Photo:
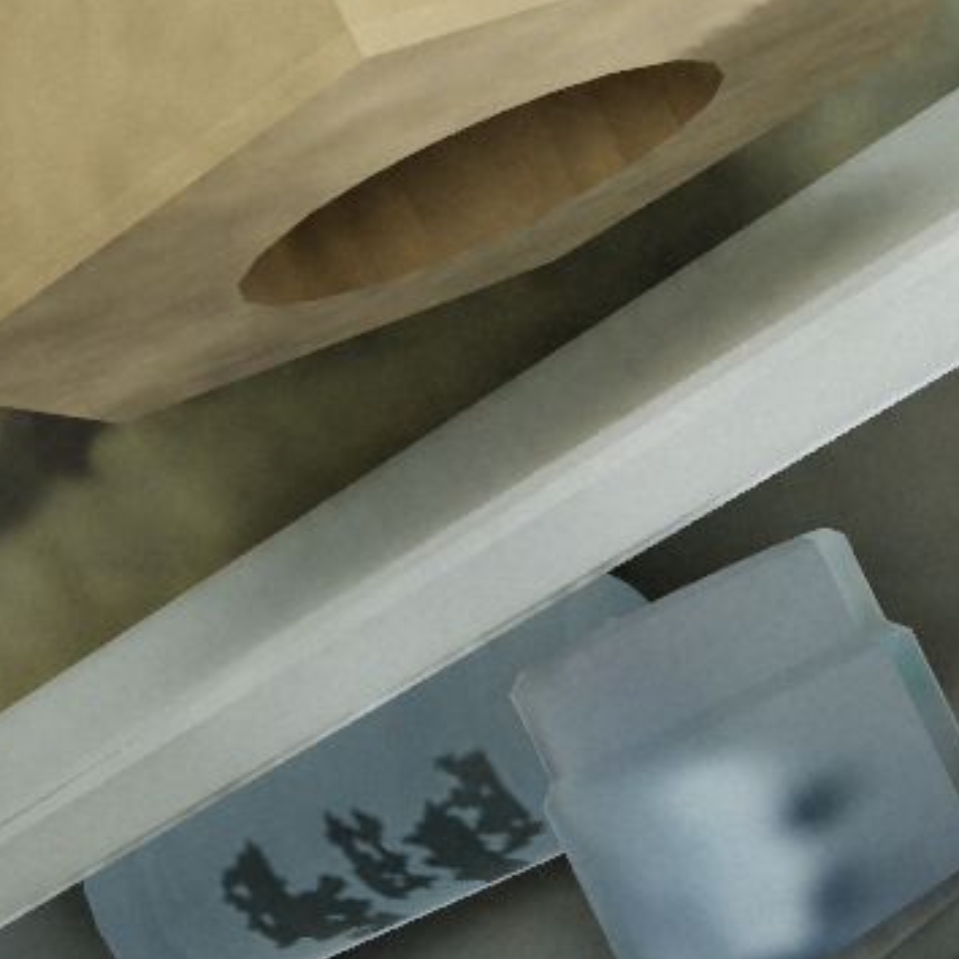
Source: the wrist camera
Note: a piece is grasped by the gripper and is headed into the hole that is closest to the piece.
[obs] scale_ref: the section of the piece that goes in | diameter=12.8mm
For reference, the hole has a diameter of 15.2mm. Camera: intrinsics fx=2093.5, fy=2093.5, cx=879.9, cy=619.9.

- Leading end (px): (672, 603)
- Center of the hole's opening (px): (486, 187)
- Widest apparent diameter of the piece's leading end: 368 px
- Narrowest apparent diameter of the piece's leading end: 19 px
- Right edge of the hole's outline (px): (726, 75)
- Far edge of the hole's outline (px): (507, 232)
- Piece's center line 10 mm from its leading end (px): (812, 889)
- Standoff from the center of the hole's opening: 13.1 mm
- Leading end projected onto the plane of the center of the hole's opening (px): (485, 224)
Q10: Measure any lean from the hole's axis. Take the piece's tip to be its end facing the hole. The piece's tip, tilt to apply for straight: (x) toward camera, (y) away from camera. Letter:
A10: x
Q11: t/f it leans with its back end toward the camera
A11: true
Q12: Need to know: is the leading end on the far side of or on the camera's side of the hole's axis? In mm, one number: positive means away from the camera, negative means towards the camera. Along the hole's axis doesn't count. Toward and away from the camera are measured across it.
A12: 4.9
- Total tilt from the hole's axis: 3°
